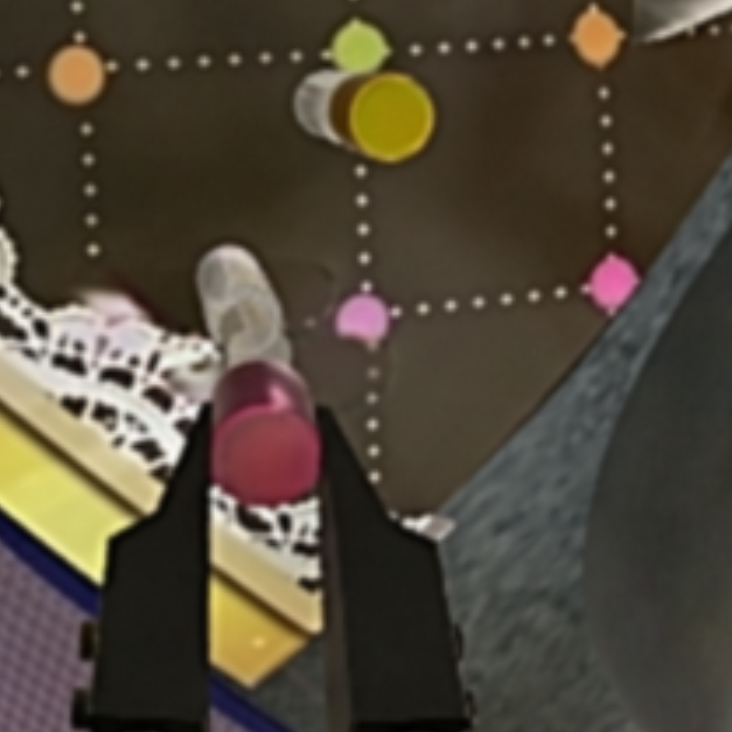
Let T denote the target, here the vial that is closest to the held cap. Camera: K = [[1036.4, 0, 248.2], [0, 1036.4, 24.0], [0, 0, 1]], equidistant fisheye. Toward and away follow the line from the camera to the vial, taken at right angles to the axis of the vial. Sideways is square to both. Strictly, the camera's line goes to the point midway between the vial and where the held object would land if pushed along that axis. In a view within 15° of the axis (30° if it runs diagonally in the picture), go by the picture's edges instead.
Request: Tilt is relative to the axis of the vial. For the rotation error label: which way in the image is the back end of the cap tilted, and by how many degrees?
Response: Left, 4°
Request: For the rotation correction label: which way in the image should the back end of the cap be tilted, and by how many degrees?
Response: Right, 4°
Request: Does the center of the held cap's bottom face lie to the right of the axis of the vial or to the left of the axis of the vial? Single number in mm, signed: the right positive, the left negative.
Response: -3.3
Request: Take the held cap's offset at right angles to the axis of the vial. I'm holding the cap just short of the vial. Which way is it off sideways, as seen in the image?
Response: Left.
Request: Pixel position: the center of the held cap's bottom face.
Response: (258, 406)
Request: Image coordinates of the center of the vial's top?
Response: (258, 355)
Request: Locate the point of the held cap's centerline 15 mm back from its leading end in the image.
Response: (263, 438)
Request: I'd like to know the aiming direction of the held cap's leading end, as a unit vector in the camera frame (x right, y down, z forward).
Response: [-0.03, 0.03, 1.00]
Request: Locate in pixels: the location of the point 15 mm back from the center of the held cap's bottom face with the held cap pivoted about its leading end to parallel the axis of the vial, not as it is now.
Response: (270, 437)
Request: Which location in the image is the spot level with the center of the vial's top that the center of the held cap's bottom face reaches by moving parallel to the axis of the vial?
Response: (241, 358)
